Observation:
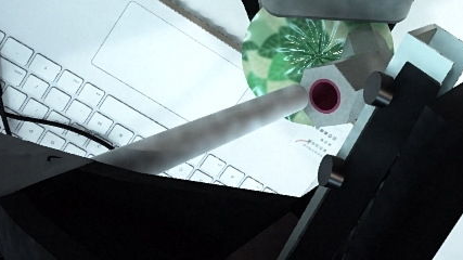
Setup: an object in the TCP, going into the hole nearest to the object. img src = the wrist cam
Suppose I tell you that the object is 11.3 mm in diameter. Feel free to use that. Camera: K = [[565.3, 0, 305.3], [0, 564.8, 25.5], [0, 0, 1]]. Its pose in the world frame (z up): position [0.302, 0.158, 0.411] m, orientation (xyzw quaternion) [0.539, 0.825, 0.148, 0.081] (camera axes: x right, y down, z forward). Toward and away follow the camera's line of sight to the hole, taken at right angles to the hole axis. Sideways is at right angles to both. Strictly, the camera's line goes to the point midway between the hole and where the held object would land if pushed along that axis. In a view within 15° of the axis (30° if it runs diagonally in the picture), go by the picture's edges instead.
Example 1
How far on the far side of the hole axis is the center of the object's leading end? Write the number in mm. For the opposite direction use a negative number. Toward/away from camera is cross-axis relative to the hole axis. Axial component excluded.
+2.9
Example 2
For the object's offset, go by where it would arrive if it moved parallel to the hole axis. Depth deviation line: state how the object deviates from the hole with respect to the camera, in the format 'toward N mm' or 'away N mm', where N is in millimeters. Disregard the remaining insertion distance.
away 2.9 mm
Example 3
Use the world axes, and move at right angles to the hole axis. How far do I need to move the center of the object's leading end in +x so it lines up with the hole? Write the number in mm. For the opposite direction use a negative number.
+0.2
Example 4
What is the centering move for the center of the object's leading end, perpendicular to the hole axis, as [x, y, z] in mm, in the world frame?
[0.2, 4.1, 2.7]
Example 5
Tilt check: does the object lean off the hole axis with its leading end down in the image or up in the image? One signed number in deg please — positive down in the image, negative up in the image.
-1
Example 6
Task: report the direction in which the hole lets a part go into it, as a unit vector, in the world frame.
[0.00, 0.55, -0.83]
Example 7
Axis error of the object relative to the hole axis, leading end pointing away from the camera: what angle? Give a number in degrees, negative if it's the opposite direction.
-1
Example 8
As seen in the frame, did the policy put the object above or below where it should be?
Above
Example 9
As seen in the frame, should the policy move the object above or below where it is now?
Below
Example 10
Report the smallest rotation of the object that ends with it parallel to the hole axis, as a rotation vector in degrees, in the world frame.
[0, -1, -1]
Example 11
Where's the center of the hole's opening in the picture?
(324, 96)
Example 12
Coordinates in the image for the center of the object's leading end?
(296, 97)
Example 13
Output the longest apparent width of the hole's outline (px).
29 px
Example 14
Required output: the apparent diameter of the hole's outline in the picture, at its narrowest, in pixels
25 px
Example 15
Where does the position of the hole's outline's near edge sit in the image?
(336, 91)
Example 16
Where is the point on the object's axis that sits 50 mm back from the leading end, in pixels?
(224, 126)
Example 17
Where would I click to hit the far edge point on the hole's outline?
(312, 100)
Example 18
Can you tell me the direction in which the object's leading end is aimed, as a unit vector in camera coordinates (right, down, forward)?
[0.49, -0.09, 0.87]
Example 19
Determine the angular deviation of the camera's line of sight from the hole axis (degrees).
29°
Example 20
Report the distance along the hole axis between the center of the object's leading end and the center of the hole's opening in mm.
17.8 mm
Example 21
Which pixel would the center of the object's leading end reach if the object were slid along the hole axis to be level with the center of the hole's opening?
(316, 90)
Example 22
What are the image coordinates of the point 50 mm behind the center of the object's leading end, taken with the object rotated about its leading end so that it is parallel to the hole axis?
(224, 123)
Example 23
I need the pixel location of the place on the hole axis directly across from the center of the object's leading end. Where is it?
(305, 103)
